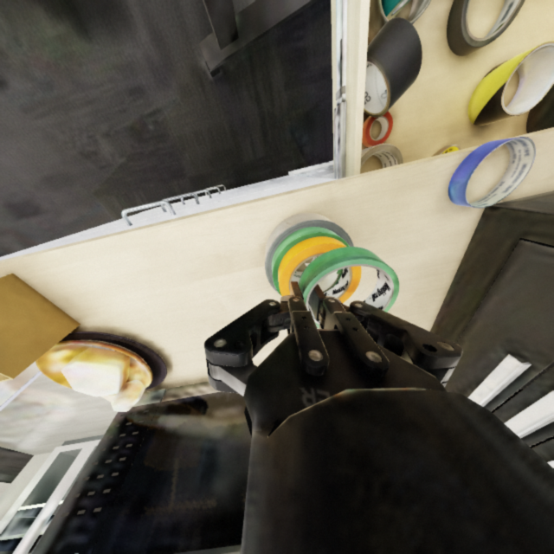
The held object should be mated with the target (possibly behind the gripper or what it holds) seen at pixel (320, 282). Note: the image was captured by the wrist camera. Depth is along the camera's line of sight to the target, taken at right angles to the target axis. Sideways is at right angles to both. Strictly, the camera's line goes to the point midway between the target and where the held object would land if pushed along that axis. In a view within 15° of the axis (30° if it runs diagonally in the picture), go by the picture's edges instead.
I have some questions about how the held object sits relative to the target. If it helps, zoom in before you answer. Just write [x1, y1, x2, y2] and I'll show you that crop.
[240, 170, 420, 350]
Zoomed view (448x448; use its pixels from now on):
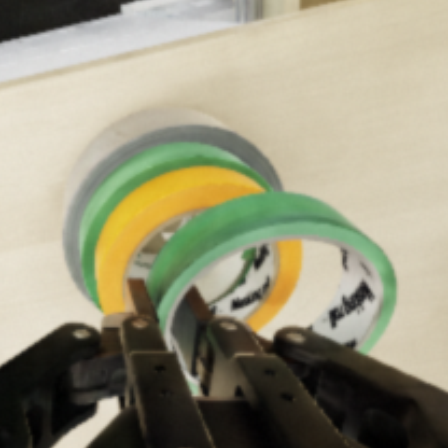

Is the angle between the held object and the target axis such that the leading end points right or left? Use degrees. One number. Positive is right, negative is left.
4

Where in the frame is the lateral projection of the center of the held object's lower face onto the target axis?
[219, 317]

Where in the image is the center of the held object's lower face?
[249, 289]

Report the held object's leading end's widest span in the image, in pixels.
223 px

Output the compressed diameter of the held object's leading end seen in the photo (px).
162 px

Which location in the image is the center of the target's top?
[200, 281]

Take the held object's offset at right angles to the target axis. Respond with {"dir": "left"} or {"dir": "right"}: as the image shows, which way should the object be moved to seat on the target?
{"dir": "left"}

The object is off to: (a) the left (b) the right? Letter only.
b

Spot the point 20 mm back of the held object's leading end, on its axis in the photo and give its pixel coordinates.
[266, 319]

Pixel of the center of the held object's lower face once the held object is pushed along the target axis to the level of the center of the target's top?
[226, 255]

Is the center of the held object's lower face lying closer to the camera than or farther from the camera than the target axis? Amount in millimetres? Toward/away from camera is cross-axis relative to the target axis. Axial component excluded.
closer, 6.6 mm

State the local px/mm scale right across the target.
2.0
